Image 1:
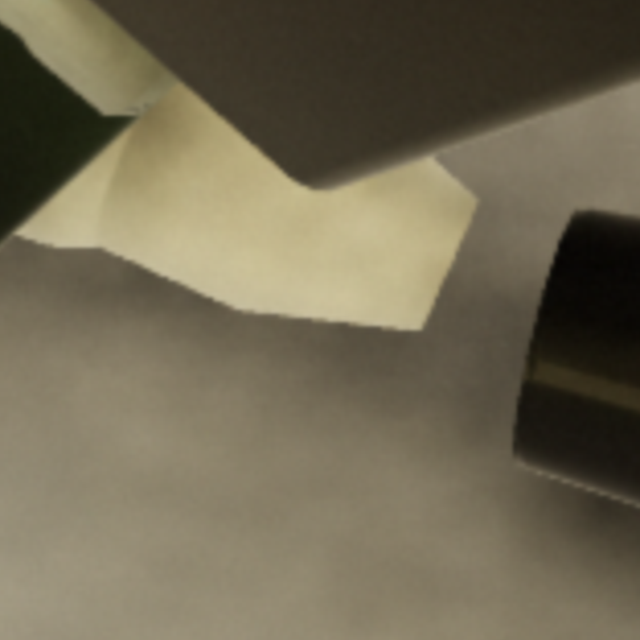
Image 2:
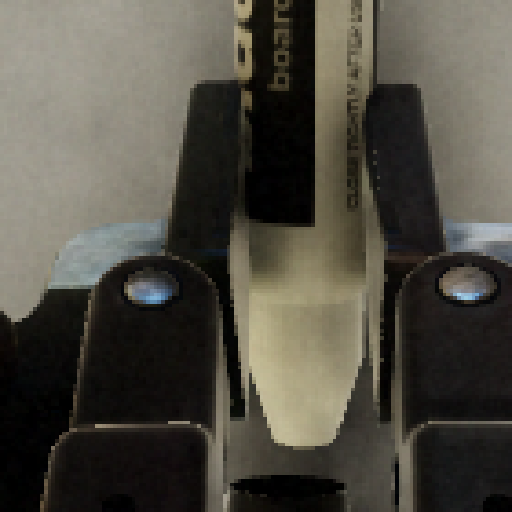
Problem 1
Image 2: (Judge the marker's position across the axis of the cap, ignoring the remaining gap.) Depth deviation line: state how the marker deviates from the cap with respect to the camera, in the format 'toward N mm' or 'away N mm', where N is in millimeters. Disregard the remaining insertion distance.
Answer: toward 1.6 mm

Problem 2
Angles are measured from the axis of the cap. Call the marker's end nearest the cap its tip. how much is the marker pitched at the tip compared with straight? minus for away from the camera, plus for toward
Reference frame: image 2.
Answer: -14°

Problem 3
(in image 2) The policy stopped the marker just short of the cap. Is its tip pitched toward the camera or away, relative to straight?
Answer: Its tip is pitched away from the camera.

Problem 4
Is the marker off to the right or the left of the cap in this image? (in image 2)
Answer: The right

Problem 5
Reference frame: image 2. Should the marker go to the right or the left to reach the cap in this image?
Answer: The left

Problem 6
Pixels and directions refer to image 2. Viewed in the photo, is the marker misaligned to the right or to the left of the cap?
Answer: Right
